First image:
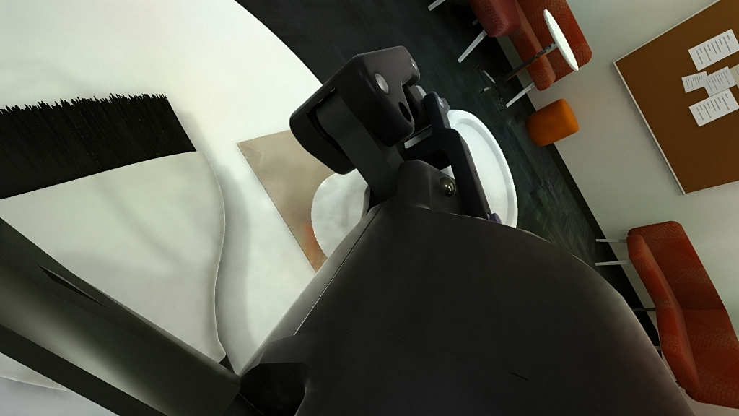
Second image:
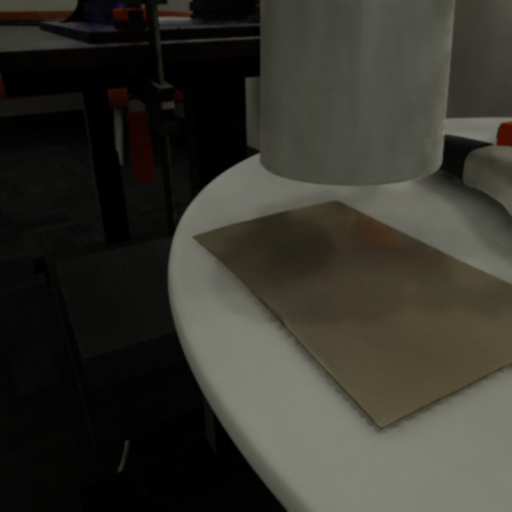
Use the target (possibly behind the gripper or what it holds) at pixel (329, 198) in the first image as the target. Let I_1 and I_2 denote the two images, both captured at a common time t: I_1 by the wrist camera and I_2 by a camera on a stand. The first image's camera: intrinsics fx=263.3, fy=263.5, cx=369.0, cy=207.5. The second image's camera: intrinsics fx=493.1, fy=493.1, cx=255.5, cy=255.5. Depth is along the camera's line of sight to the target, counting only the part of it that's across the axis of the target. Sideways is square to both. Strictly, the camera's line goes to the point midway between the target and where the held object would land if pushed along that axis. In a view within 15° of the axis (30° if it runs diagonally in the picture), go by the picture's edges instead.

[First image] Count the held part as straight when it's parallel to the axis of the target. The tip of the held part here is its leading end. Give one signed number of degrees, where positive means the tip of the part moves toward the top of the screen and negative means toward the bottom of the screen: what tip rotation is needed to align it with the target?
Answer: -3
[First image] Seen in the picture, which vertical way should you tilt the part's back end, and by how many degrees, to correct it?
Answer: Up, 3°
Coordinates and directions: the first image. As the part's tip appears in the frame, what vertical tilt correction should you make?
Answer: Tip tilted down
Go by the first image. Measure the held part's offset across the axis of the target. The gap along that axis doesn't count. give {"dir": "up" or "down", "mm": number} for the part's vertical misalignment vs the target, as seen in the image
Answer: {"dir": "down", "mm": 32.6}
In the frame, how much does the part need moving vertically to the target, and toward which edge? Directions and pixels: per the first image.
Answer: 32.6 mm, toward the top edge
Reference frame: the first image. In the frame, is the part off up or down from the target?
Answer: down
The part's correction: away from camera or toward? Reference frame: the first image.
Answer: Away from the camera.
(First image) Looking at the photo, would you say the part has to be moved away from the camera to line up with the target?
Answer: Yes
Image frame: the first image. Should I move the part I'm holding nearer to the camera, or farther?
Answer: I should move it farther.
